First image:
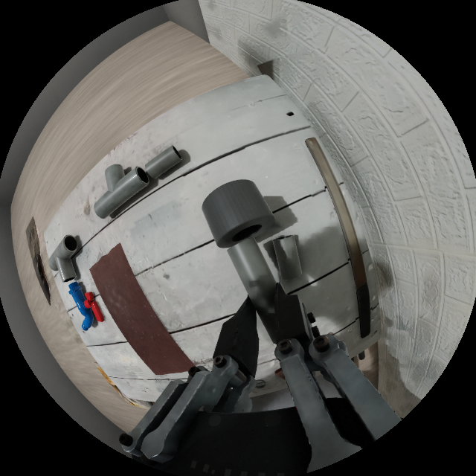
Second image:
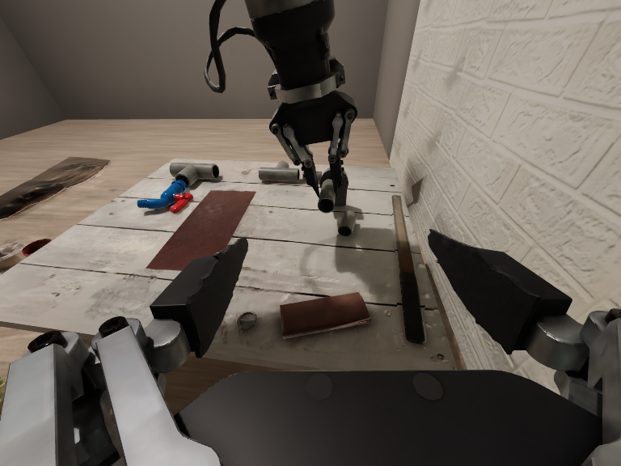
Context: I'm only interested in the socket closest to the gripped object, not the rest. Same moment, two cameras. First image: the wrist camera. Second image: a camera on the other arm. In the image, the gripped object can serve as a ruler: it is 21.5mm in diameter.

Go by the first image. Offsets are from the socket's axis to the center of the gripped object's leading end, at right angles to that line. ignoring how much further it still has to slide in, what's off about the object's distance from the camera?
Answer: it's too far
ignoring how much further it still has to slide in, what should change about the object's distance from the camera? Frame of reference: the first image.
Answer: make it closer
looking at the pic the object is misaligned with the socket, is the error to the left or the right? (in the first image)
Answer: to the left
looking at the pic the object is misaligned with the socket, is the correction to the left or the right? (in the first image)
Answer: to the right
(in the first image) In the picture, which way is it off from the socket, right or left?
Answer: left
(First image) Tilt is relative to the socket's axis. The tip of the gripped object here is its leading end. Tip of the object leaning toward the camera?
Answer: Yes
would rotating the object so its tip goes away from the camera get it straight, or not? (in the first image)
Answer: yes
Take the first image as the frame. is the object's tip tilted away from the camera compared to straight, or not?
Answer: no
